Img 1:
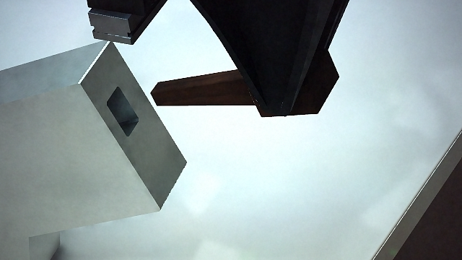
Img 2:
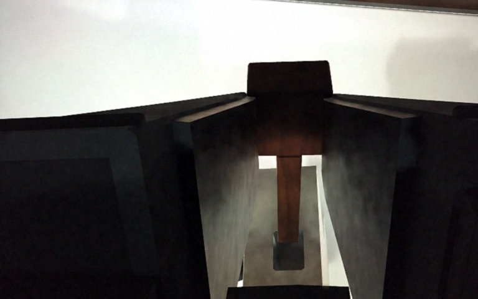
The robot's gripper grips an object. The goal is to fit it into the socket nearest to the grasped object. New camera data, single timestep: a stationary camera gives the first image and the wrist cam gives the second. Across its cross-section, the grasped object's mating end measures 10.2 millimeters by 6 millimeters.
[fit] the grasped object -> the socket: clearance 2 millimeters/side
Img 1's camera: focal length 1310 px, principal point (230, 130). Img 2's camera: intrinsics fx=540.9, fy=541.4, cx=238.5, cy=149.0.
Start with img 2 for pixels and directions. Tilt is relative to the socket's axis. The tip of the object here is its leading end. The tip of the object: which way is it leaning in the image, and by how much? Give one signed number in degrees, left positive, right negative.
7°
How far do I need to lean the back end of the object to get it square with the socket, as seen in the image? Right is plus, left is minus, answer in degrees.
-7°
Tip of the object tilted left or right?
Left
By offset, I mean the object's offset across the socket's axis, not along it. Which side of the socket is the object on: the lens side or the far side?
the lens side
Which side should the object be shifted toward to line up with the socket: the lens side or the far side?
the far side
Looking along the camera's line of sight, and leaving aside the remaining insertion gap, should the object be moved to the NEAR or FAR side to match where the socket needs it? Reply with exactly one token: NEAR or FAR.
FAR
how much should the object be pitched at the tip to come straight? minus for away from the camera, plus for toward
-5°
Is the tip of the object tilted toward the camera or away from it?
toward
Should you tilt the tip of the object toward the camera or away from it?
away
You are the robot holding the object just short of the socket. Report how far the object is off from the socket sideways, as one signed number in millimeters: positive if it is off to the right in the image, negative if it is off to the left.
+0.8 mm
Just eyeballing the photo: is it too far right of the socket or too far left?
It's too far right.
